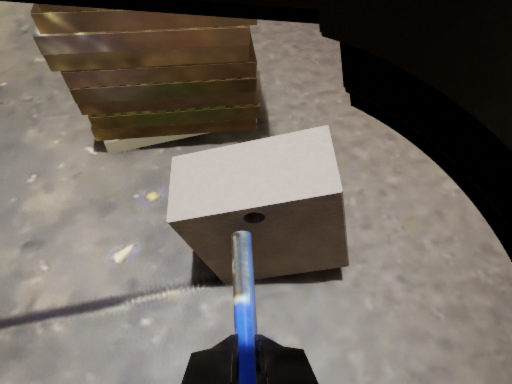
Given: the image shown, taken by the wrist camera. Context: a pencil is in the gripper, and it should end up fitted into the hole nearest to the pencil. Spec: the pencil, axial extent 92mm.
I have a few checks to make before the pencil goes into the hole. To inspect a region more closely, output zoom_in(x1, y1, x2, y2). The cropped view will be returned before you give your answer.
zoom_in(190, 190, 330, 330)
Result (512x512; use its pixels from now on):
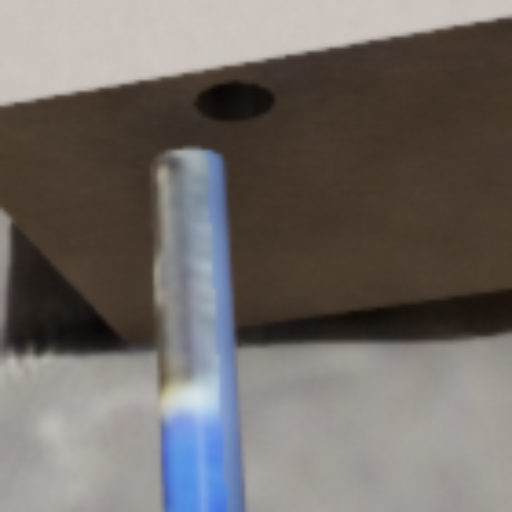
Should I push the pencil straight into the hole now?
Not yet. Tilt the pencil's back end 3° closer to the camera, pivoting on its leading end. Move the pencil 6 mm right and 5 mm closer to the camera. Then push it straight in.
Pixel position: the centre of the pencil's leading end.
(187, 163)
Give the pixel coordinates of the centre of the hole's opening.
(234, 102)
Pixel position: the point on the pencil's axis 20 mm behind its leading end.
(196, 335)
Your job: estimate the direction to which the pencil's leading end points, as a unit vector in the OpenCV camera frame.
[-0.06, -0.86, 0.51]
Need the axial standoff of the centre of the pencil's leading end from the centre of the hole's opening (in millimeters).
5
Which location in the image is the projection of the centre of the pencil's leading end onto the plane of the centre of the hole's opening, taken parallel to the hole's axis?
(186, 124)
